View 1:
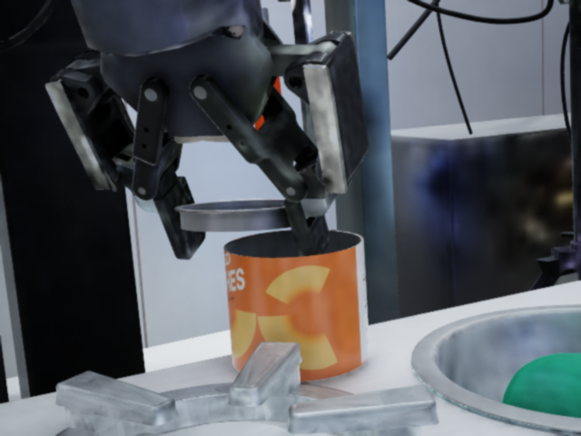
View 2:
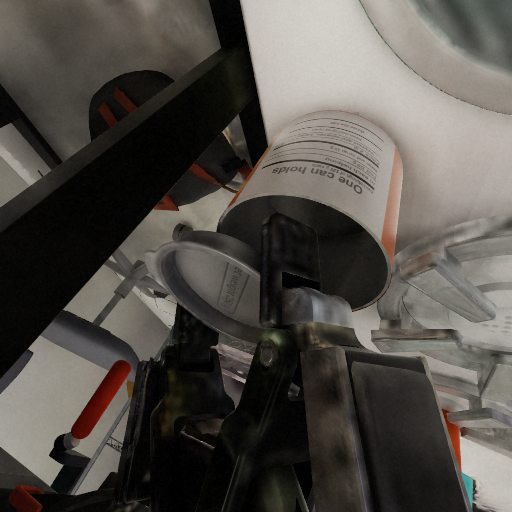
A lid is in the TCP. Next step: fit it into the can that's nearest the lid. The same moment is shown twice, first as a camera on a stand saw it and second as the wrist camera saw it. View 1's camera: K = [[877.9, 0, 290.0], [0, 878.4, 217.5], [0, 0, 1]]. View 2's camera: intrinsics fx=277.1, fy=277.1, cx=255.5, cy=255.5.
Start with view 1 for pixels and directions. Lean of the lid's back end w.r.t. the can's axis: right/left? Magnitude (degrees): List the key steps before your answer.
Leading end at [244, 224]
10 mm back along its center line: [243, 203]
If it were straight, that would be at [242, 204]
The difference has a component of 0.5 px right
At about 2.09 px/mm, that's 0.5 / 2.09 = 0.2 mm
Its back end leans asin(0.2 / 10) = 1° that way, so its leading end points left
Final answer: Right, 1°

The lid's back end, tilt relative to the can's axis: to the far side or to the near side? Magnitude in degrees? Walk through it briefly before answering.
If it were straight, the lid would be seen about 80° from end-on
It's seen about 84° from end-on
Its back end leans 84 - 80 = 4° to the far side, so its leading end points to the near side
Final answer: Far side, 4°

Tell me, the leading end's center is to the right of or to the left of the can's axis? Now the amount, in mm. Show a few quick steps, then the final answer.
Leading end at [244, 224], can at [293, 243]
Gap along the axis ≈ 6.8 mm
Pushed straight in, it lands at [245, 238]
Its miss has a component of 47.8 px left
Scale that way ≈ 2.13 px/mm
Offset = 47.8 / 2.13 = 22.4 mm
Final answer: Left, 22.4 mm

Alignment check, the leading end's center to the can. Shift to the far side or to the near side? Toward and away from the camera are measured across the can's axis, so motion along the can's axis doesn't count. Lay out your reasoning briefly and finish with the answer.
View 1: leading end at [244, 224], can at [293, 243]
View 2: leading end at [233, 285], can at [295, 264]
Let g be the gap along the axis, d the offset away from view 1's camera, and s the offset to the right in view 1
s ≈ -22.5 mm
In view 1 it looks 10.3 mm out along the axis: 0.98 g + 0.2 d + 0.01 s = 10.3
In view 2 it looks -21.2 mm across the axis (right is positive): -1.0 d + 0.09 s = -21.2
Solving: g = 6.8 mm, d = 19.2 mm
Final answer: Near side
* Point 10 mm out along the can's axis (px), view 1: [292, 221]
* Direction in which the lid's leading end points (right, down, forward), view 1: [0.04, 0.99, 0.09]
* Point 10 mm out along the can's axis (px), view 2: [287, 285]
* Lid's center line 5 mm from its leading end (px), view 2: [227, 294]
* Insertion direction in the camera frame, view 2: [0.37, -0.73, 0.58]
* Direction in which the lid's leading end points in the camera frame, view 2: [0.43, -0.69, 0.59]
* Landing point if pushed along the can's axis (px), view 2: [239, 273]
